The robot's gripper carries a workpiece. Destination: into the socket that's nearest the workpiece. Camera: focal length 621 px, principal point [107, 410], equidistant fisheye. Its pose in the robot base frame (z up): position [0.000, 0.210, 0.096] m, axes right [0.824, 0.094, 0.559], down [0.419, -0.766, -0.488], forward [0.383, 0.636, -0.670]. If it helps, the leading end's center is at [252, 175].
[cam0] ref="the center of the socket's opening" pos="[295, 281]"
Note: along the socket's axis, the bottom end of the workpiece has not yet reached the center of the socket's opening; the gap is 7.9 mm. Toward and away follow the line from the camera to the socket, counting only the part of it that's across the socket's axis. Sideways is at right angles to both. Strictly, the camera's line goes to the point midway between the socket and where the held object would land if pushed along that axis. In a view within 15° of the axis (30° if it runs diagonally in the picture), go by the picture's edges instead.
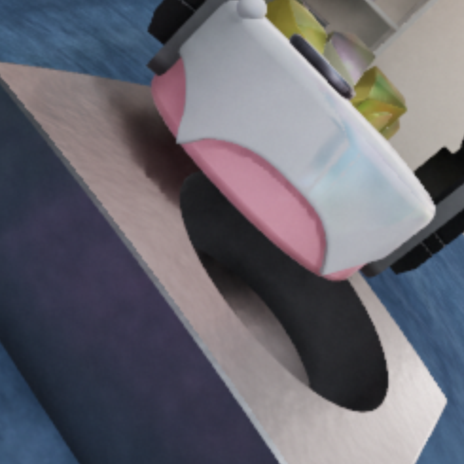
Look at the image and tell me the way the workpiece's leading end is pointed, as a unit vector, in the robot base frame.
[-0.06, -0.07, -1.00]
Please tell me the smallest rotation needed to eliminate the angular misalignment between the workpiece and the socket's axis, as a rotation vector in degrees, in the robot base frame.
[4, -4, 0]
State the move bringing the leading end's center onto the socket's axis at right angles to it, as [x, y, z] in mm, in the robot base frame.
[19.4, -18.9, 0.0]
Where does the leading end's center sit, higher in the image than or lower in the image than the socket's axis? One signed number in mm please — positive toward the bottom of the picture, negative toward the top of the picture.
-26.0
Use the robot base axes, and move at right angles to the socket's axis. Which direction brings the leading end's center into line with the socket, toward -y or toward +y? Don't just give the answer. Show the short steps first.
Move toward the bottom of the picture ≈ 26.0 mm, along [0.88, -0.47, 0.00]
Move away from the viewer ≈ -7.5 mm, along [0.47, 0.88, 0.00]
y: 26.0 × -0.47 + -7.5 × 0.88 = -18.8 mm
Final answer: -y
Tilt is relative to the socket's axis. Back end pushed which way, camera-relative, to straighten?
Toward the camera.
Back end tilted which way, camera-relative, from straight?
Away from the camera.
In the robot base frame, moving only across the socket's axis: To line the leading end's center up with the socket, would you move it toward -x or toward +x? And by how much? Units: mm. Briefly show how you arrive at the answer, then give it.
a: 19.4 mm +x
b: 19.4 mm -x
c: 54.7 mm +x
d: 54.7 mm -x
Move toward the bottom of the picture ≈ 26.0 mm, along [0.88, -0.47, 0.00]
Move away from the viewer ≈ -7.5 mm, along [0.47, 0.88, 0.00]
x: 26.0 × 0.88 + -7.5 × 0.47 = 19.4 mm
Final answer: a
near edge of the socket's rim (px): [254, 337]
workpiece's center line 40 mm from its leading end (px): [371, 67]
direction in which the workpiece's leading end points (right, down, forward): [-0.62, 0.51, 0.60]
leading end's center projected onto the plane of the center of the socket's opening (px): [231, 196]
